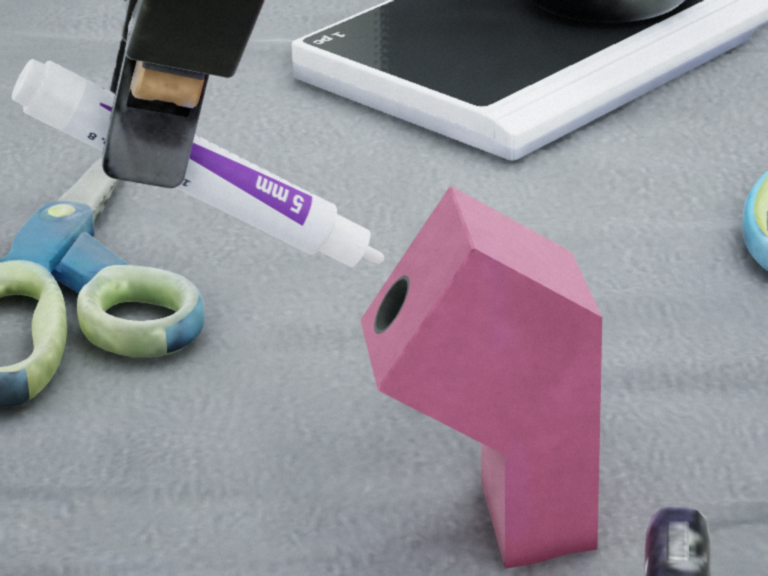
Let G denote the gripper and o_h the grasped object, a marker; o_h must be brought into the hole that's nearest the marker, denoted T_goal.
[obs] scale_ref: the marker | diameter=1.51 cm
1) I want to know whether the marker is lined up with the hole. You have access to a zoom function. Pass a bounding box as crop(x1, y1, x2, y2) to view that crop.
crop(200, 150, 490, 440)
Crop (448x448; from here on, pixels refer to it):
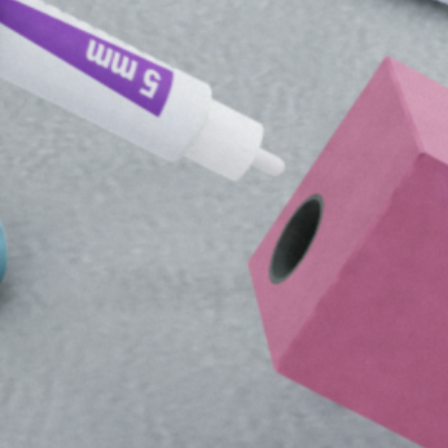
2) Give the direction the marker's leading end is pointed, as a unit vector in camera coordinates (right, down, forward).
[0.84, 0.42, 0.33]
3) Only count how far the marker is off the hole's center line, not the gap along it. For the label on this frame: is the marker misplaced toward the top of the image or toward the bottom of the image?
Top
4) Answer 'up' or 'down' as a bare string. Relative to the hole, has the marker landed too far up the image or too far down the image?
up
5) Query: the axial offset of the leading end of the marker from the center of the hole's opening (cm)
0.80 cm
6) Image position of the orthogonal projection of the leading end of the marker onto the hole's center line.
[258, 219]
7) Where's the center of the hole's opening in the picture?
[296, 239]
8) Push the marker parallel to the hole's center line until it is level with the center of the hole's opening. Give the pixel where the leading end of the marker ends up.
[320, 190]
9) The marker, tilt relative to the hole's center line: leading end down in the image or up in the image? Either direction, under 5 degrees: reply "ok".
ok
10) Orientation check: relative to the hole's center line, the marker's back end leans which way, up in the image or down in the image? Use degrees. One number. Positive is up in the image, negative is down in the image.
-1
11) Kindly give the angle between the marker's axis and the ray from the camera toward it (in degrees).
71 degrees
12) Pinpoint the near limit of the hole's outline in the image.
[308, 246]
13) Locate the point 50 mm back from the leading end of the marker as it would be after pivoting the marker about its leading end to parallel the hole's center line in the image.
[42, 42]
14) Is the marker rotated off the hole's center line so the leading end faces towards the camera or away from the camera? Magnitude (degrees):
Away, 1 degree
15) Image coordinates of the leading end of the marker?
[283, 170]
